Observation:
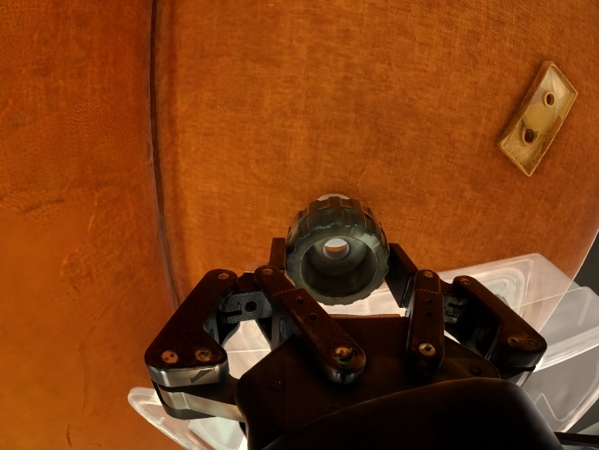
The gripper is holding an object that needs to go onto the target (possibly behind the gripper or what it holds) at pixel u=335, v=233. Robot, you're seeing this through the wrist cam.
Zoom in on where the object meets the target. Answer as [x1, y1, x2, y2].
[260, 170, 390, 300]
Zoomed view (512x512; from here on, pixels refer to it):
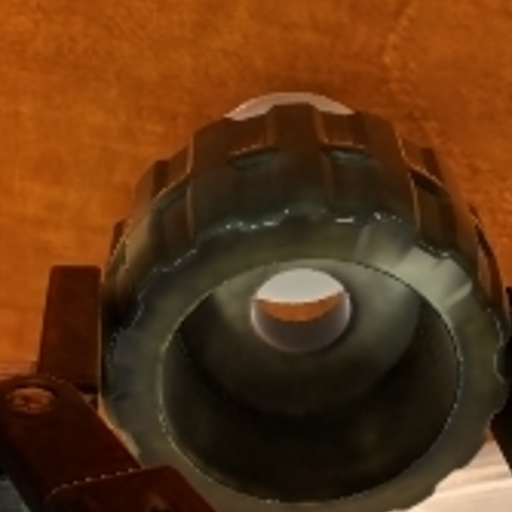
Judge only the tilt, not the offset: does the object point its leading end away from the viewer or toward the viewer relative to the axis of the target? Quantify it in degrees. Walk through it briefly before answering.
If it were straight, the object would be seen about 32° from end-on
It's seen about 32° from end-on
Its tail end leans 32 - 32 = 0°
Final answer: 0 degrees
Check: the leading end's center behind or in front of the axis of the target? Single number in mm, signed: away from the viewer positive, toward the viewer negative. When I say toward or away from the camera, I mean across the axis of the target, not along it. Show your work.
Leading end at (297, 278), target at (295, 250)
Gap along the axis ≈ 4.7 mm
Pushed straight on, it lands at (296, 262)
Its miss has a component of 12.3 px away from the viewer
Scale that way ≈ 5.35 px/mm
Offset = 12.3 / 5.35 = 2.3 mm
Final answer: 2.3
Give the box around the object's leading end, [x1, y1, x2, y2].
[107, 100, 484, 427]
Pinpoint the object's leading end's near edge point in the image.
(283, 100)
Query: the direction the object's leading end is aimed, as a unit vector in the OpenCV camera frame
[0.05, -0.47, 0.88]
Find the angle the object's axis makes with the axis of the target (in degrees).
1
